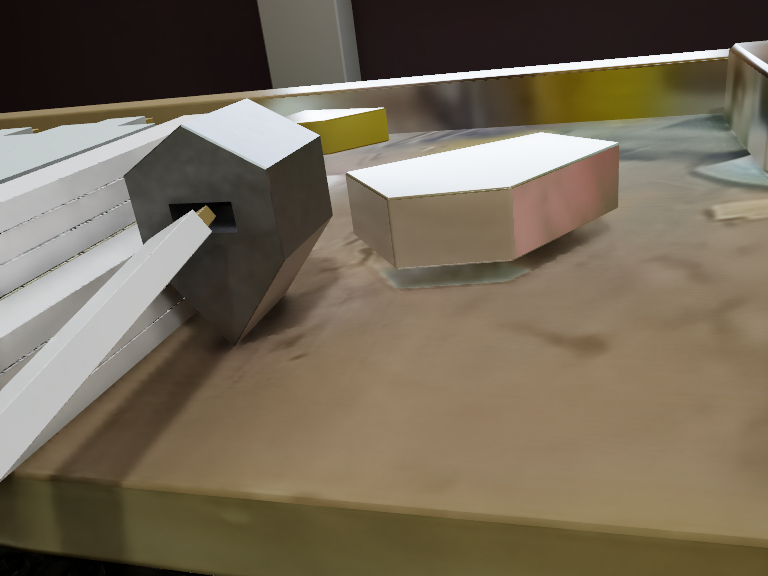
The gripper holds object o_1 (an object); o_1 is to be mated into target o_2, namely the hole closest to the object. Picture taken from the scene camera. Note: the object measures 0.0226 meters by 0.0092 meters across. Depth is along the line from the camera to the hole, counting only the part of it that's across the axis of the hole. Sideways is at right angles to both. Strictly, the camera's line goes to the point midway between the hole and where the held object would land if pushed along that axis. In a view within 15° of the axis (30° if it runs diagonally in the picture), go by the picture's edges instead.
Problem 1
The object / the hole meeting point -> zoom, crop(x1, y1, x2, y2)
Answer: crop(0, 80, 300, 380)
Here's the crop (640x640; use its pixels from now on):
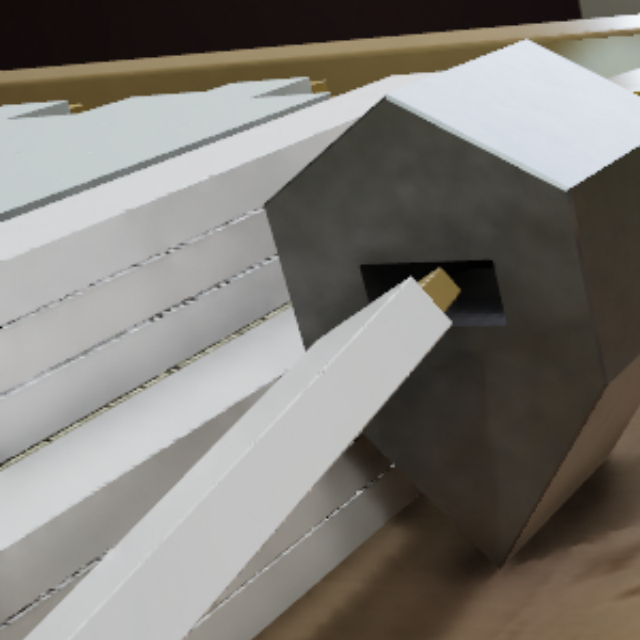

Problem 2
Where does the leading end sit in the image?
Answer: [403, 310]

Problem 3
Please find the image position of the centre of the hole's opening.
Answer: [432, 294]

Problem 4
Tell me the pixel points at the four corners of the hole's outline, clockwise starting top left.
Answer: [359, 264], [492, 259], [507, 325], [375, 328]

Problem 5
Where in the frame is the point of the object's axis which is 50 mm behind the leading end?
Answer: [226, 503]

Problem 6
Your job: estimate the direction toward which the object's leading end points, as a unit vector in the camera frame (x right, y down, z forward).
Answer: [0.22, -0.56, 0.79]

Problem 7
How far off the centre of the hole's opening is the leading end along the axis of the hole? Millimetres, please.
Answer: 8.2 mm

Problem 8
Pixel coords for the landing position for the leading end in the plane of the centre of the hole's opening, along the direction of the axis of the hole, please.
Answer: [430, 293]

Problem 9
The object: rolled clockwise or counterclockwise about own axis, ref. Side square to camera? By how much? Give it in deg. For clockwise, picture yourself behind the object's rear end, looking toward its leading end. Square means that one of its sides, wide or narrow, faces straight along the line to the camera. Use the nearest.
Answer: Clockwise, 10.1°

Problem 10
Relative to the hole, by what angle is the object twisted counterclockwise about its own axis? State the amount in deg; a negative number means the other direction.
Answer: +27.0

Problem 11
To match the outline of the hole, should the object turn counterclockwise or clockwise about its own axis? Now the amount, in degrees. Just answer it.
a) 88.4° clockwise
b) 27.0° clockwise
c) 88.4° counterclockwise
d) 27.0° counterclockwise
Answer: b

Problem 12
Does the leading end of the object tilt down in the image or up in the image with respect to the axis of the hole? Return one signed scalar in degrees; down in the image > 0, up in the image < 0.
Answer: -9.6

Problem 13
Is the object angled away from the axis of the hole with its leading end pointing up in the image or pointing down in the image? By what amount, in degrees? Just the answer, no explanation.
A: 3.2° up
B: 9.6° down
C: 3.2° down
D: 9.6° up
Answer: D

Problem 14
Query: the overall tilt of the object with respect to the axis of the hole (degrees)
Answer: 9.9°
